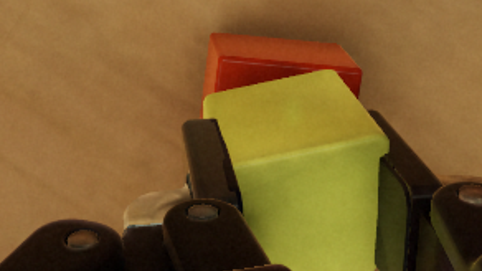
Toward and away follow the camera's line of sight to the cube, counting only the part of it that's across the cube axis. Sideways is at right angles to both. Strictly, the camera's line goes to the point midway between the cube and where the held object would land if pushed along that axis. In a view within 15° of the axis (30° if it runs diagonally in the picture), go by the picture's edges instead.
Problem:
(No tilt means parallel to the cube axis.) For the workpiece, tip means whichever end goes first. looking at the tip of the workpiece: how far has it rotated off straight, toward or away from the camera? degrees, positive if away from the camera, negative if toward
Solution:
-8°
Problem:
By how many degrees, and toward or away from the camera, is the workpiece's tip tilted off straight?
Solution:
8 degrees, toward the camera.
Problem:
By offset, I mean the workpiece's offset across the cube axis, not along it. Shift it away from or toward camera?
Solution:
Away
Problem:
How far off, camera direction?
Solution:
3 mm too close to the camera.
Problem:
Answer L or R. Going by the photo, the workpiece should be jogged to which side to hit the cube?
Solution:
R
